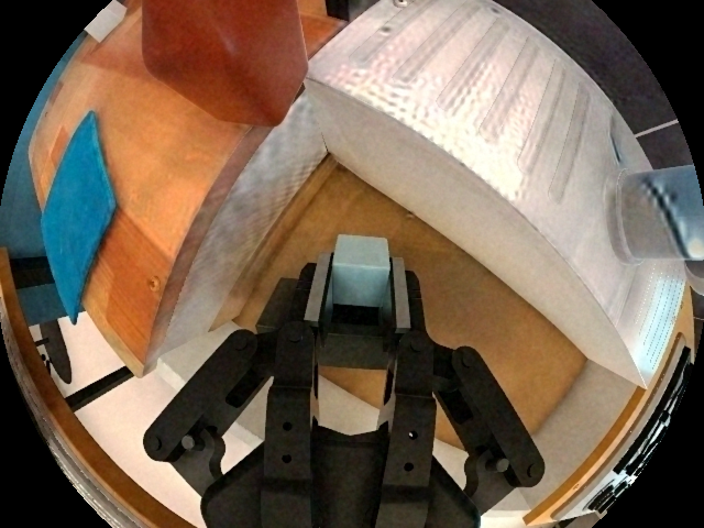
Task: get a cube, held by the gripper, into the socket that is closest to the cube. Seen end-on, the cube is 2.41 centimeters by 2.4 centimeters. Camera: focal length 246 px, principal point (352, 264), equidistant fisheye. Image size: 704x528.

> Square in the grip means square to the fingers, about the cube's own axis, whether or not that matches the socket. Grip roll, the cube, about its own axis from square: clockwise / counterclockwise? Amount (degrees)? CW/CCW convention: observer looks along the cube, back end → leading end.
0 degrees

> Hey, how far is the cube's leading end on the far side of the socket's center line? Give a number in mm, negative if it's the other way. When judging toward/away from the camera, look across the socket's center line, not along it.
4.6

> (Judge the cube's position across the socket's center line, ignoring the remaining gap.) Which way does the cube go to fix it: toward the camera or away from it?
Toward the camera, 4.6 mm.

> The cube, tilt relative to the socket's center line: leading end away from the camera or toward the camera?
Away

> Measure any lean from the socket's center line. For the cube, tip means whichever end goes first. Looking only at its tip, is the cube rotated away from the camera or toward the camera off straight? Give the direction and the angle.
Away from the camera, 7°

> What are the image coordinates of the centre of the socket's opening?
(355, 305)

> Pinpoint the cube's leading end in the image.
(358, 288)

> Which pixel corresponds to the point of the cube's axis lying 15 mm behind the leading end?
(360, 265)

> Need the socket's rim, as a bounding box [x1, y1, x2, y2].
[326, 288, 382, 325]

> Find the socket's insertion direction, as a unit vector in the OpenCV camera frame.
[-0.04, 0.86, 0.51]

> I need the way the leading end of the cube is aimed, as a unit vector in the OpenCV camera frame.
[-0.06, 0.79, 0.61]

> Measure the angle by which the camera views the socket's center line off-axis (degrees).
49 degrees

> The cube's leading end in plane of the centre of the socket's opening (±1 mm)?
No

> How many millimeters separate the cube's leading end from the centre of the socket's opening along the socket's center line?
7.4 mm

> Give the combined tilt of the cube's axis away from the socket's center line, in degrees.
7 degrees
